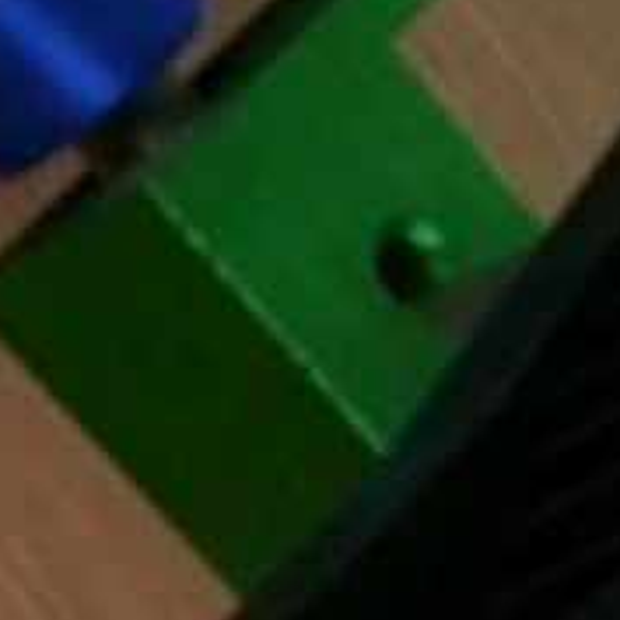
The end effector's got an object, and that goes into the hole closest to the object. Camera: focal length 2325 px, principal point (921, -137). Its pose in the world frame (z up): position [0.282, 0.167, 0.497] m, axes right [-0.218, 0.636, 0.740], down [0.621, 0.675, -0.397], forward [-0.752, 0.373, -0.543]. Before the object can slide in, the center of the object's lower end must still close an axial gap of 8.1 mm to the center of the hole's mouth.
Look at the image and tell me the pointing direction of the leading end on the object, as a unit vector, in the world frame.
[-0.01, 0.01, -1.00]
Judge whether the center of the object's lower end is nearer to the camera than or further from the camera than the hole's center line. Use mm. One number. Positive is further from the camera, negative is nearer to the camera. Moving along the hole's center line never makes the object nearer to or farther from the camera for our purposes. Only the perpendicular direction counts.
-8
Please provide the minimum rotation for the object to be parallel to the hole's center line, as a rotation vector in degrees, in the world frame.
[-1, -1, 0]
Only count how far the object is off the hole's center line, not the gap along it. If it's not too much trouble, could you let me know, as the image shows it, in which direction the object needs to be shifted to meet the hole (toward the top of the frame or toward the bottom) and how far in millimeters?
Toward the top of the frame, 5 mm
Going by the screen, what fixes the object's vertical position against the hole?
Bring it higher
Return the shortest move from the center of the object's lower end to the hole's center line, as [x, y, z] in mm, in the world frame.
[-9.4, 0.0, 0.0]
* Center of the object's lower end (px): (430, 324)
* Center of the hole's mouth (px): (411, 264)
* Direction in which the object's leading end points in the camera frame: [-0.73, 0.40, 0.56]
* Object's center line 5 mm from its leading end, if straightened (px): (471, 304)
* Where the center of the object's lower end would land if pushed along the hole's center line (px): (365, 353)
